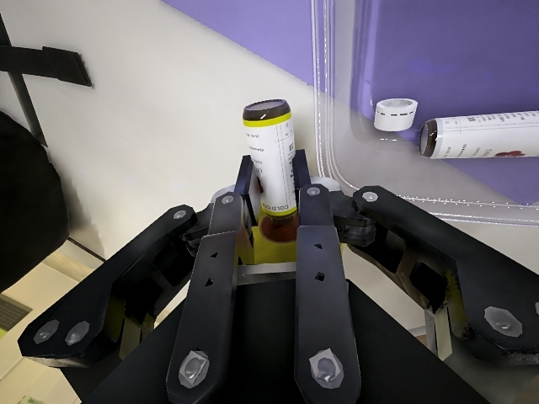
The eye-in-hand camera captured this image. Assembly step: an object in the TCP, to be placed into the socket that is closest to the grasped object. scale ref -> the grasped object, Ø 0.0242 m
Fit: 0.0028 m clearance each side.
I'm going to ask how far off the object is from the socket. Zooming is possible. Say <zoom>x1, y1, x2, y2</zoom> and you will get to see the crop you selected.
<zoom>190, 70, 440, 320</zoom>
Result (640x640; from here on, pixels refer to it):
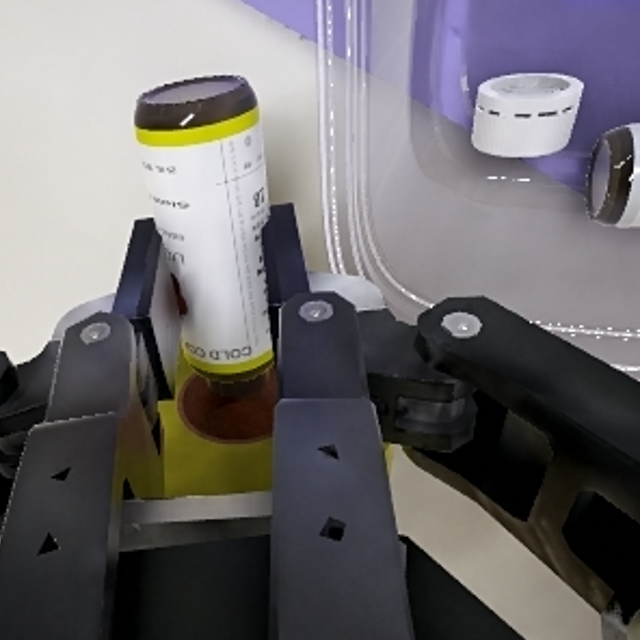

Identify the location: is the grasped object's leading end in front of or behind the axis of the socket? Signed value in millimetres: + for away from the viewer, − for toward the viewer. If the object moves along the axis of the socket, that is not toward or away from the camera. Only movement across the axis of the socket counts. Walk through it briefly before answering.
Leading end at [237, 376], socket at [239, 396]
Gap along the axis ≈ 3.2 mm
Pushed straight in, it lands at [238, 385]
Its miss has a component of 10.6 px away from the viewer
Scale that way ≈ 2.64 px/mm
Offset = 10.6 / 2.64 = 4.0 mm
Answer: 4.0

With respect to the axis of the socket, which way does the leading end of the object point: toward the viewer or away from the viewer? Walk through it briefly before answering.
Leading end at [237, 376]
50 mm back along its center line: [208, 191]
If it were straight, that would be at [212, 194]
The difference has a component of 3.7 px away from the viewer
At about 1.94 px/mm, that's 3.7 / 1.94 = 1.9 mm
Its tail end leans asin(1.9 / 50) = 2° that way, so its leading end points toward the viewer
Answer: Toward

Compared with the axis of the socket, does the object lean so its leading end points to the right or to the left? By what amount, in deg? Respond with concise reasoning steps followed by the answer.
Leading end at [237, 376]
50 mm back along its center line: [208, 191]
If it were straight, that would be at [212, 194]
The difference has a component of 3.8 px to the left
At about 4.88 px/mm, that's 3.8 / 4.88 = 0.8 mm
Its tail end leans asin(0.8 / 50) = 1° that way, so its leading end points to the right
Answer: 1° right

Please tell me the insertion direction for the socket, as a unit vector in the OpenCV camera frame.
[0.14, 0.79, 0.60]
